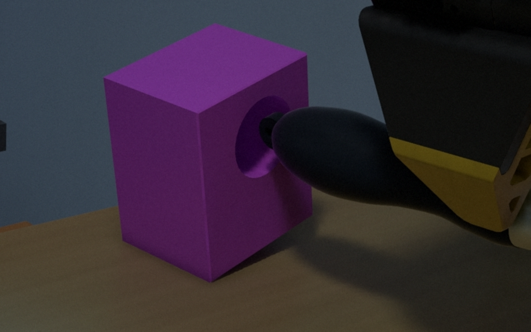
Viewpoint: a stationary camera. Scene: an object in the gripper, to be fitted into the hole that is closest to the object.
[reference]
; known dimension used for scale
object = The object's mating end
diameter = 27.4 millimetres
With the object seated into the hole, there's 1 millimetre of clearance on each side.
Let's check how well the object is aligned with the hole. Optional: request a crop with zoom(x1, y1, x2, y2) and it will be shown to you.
zoom(150, 30, 430, 310)
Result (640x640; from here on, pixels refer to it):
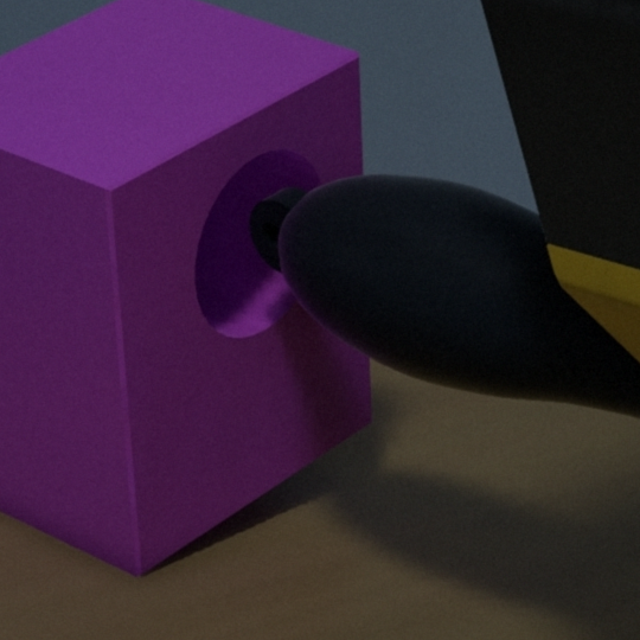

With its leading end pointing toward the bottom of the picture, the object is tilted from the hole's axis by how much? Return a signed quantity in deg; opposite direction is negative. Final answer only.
2

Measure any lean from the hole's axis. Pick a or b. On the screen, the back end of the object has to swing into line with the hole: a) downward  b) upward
a

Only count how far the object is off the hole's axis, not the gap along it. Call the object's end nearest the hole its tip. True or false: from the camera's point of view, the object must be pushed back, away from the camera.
True

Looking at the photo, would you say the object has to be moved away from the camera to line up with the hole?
Yes

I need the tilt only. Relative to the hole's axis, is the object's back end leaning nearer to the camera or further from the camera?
Nearer

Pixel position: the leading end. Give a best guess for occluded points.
(260, 221)

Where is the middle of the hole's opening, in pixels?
(261, 244)

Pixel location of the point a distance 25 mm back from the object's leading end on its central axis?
(389, 264)

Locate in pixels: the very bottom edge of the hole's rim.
(226, 336)

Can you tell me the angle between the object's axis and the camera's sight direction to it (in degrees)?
51

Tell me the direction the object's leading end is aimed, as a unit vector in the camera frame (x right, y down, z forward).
[-0.74, -0.26, 0.62]

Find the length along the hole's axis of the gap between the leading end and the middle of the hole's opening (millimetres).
0.7

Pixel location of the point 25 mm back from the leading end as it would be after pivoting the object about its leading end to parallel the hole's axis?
(391, 270)

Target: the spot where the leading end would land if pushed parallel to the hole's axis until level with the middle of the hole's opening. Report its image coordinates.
(257, 219)
